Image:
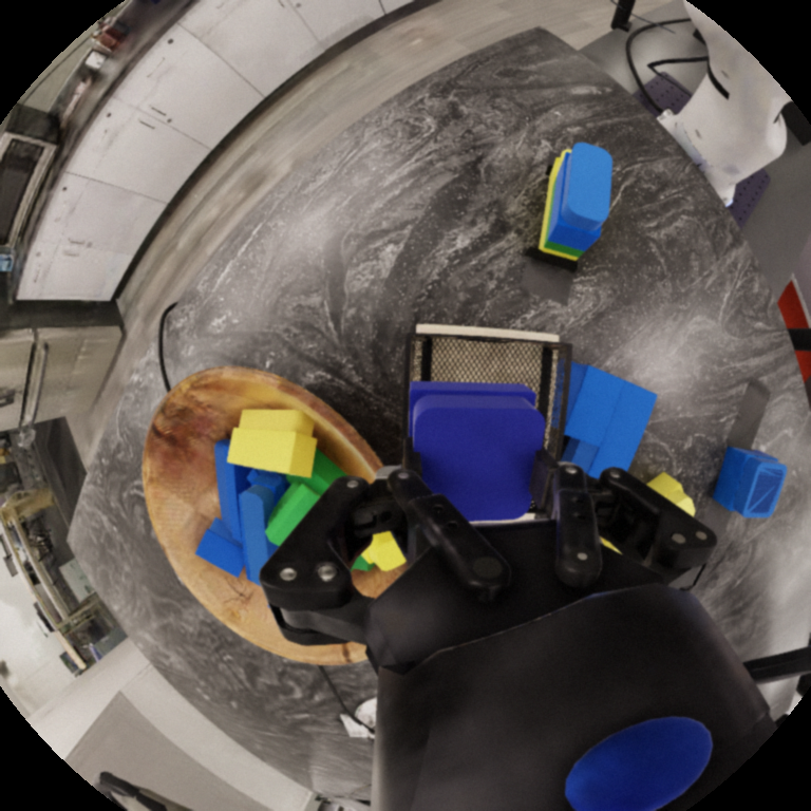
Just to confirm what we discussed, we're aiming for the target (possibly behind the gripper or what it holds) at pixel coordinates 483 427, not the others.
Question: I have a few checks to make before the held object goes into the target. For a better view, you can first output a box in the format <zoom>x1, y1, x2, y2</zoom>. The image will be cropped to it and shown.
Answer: <zoom>290, 290, 630, 630</zoom>
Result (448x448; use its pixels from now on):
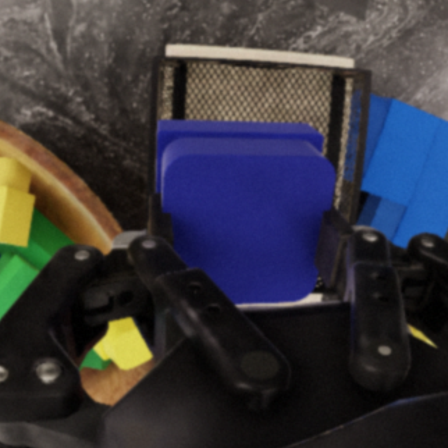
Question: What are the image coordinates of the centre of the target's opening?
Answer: x=254, y=181
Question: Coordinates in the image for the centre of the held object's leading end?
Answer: x=230, y=193
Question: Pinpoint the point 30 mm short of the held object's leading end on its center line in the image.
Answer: x=242, y=225
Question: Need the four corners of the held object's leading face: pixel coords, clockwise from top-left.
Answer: x=157, y=119, x=309, y=123, x=291, y=255, x=154, y=257
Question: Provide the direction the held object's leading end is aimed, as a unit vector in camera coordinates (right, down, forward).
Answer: [0.01, -0.31, 0.95]
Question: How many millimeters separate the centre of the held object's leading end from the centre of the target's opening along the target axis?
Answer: Hard to tell when looking along the axis: roughly 0 to 19 mm. A side view would settle it.
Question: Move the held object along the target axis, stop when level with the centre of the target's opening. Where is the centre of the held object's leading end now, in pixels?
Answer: x=231, y=186
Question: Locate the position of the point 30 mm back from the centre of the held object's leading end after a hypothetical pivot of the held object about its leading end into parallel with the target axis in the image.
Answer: x=226, y=213
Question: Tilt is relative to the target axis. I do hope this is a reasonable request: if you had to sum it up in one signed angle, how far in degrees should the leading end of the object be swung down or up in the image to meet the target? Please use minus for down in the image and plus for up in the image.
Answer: -8.8°
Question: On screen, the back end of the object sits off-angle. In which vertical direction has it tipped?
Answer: Down
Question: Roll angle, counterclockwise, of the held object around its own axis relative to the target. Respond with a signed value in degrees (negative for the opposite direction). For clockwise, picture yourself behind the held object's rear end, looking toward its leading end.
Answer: 0.7
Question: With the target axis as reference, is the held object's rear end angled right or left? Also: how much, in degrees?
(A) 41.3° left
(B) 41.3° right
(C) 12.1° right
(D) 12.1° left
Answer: C
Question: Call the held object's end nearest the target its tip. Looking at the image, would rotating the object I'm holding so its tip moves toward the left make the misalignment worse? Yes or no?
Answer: Yes
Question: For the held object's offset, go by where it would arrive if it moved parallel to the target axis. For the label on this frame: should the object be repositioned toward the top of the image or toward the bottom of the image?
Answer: Top
